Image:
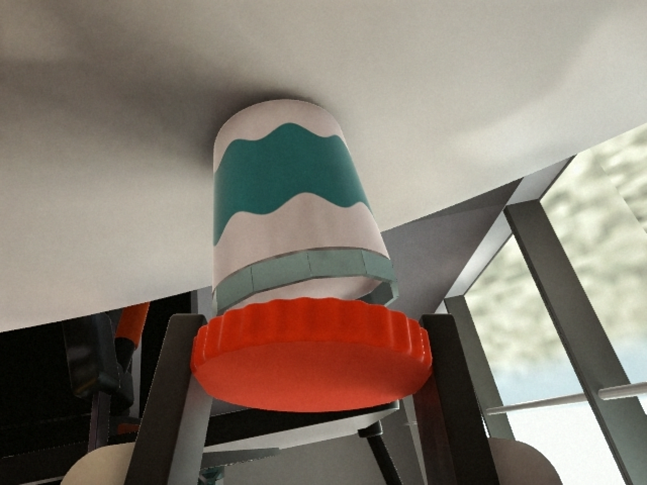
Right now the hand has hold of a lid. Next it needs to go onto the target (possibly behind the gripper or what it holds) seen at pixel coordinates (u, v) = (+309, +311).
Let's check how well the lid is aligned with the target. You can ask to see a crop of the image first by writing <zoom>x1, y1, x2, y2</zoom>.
<zoom>120, 125, 480, 485</zoom>
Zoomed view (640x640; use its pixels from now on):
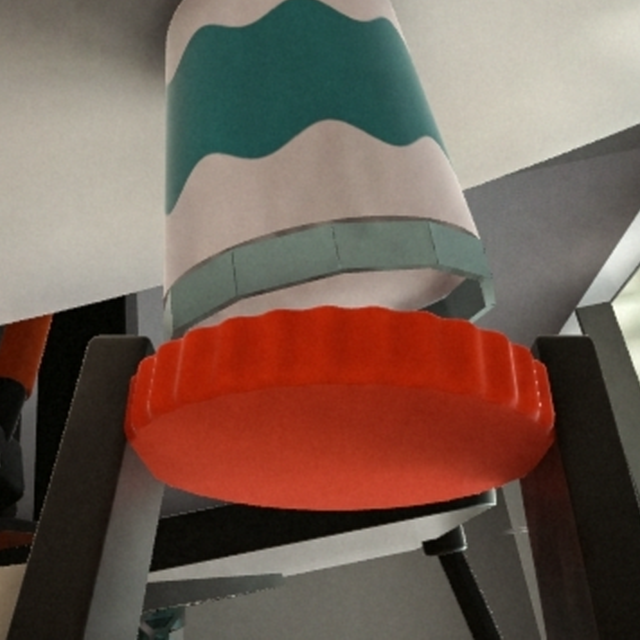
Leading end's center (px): [341, 398]
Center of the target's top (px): [335, 331]
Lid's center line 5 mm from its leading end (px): [341, 437]
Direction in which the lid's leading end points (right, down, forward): [-0.02, -0.81, 0.58]
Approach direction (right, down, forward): [-0.19, -0.88, 0.43]
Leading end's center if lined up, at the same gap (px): [348, 402]
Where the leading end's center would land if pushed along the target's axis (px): [329, 325]

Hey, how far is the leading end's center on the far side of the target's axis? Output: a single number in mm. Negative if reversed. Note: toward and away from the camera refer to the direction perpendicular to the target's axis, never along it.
-3.5

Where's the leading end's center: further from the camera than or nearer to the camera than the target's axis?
Nearer

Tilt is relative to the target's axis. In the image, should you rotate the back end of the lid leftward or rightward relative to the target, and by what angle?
Rightward, 10°

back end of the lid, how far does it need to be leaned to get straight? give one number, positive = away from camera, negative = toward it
+10°
